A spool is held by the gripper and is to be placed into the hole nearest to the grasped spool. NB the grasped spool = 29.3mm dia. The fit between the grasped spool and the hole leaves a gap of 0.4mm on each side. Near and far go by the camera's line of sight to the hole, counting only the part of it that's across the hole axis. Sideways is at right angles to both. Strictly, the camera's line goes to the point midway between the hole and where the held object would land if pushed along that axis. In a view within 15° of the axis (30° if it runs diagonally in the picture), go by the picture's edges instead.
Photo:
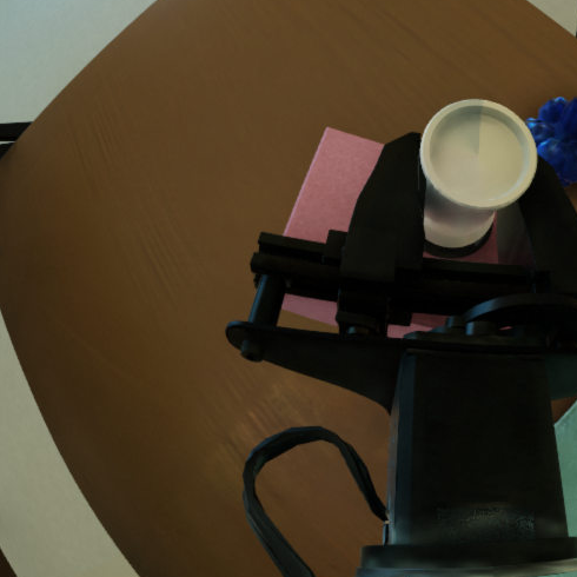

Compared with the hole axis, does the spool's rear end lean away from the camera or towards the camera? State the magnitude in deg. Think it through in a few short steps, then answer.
If it were straight, the spool would be seen about 33° from end-on
It's seen about 17° from end-on
Its rear end leans 33 - 17 = 16° towards the camera, so its leading end points away from the camera
Answer: 16° towards
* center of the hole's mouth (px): (446, 213)
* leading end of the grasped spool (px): (451, 205)
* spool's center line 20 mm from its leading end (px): (461, 187)
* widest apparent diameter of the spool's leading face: 88 px
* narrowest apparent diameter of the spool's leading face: 82 px
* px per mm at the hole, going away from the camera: 2.5
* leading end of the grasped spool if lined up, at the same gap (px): (450, 206)
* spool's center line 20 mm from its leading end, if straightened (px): (467, 173)
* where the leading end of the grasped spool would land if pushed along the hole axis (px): (447, 212)
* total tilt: 15°
